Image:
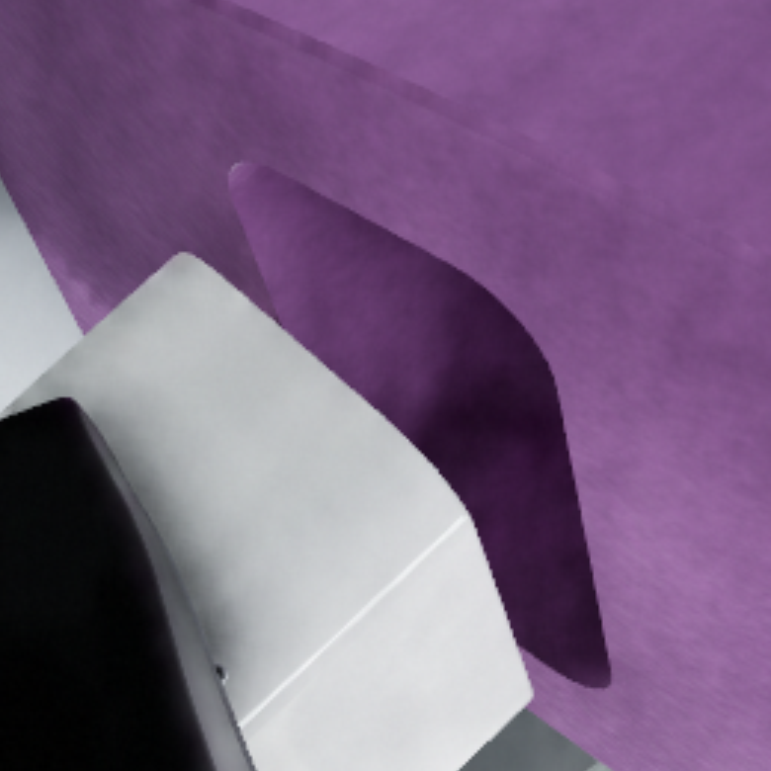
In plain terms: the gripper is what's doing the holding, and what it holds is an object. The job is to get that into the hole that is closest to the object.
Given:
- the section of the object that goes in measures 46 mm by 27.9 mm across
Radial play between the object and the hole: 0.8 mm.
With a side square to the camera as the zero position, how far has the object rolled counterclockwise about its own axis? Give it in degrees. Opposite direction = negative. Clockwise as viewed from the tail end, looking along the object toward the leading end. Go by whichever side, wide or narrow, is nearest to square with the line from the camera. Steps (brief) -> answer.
Across its leading end, its midline runs from [251, 384] to [511, 621]
Square to the camera, that would run from [241, 357] to [507, 636]
So it's rolled about 25° counterclockwise
=> +25
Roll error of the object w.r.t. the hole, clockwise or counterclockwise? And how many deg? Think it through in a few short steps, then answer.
Across its leading end, its midline runs from [251, 384] to [511, 621]
Matched to the hole, that would run from [260, 399] to [505, 608]
So it's rolled about 9° clockwise
=> Clockwise, 9°
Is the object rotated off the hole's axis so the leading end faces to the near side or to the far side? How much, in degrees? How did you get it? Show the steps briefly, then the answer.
If it were straight, the object would be seen about 73° from end-on
It's seen about 81° from end-on
Its tail end leans 81 - 73 = 8° to the far side, so its leading end points to the near side
=> Near side, 8°
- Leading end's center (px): [374, 496]
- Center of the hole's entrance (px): [432, 451]
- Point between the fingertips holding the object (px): [142, 677]
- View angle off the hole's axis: 70°
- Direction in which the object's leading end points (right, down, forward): [0.71, -0.69, 0.16]
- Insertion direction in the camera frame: [0.67, -0.68, 0.30]
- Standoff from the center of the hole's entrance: 5.3 mm
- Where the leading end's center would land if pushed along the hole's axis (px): [425, 447]
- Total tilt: 9°
